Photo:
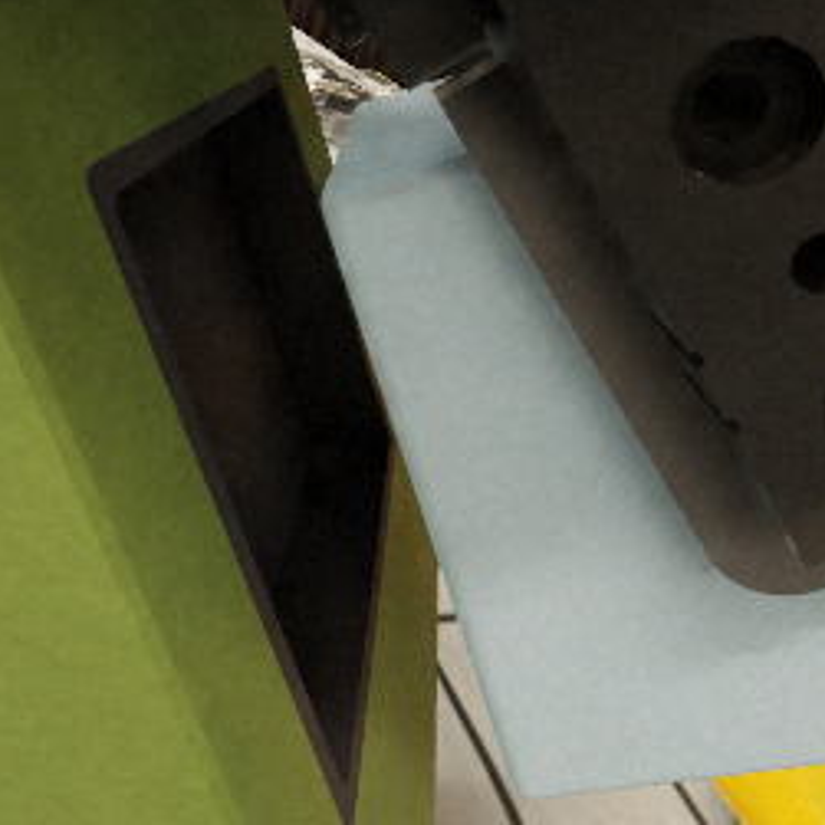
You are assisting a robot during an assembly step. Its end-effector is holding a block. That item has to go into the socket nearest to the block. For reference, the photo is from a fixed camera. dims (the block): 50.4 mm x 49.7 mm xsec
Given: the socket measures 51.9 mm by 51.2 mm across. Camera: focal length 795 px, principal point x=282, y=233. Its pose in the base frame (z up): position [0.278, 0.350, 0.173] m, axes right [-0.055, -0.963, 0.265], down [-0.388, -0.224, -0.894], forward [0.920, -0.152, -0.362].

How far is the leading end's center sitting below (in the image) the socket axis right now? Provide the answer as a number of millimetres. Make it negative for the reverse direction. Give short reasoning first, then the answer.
Leading end at x=415, y=376, socket at x=303, y=363
Gap along the axis ≈ 10.6 mm
Pushed straight in, it lands at x=312, y=395
Its miss has a component of 32.8 px down in the image
Scale that way ≈ 10.06 px/mm
Offset = 32.8 / 10.06 = 3.3 mm
=> 3.3

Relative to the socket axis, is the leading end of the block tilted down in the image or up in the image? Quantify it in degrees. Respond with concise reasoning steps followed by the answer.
Leading end at x=415, y=376
10 mm back along its center line: x=517, y=351
If it were straight, that would be at x=518, y=356
The difference has a component of 5.4 px up in the image
At about 10.8 px/mm, that's 5.4 / 10.8 = 0.5 mm
Its rear end leans asin(0.5 / 10) = 3° that way, so its leading end points down in the image
=> down, 3°

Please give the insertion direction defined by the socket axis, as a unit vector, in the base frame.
[0.21, 0.80, -0.56]

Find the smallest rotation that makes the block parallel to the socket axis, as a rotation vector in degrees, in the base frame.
[0, -3, -4]

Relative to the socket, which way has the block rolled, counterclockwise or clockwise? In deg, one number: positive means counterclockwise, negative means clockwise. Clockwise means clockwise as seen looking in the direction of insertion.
-2

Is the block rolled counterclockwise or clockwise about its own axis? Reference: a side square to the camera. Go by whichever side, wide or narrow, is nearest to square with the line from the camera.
counterclockwise

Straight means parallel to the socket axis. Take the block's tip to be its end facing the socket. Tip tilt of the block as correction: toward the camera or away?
As correction, the tip should be tilted 4° away from the camera.

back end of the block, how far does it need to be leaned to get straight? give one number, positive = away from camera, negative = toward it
-4°

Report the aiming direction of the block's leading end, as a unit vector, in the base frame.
[0.13, 0.81, -0.57]
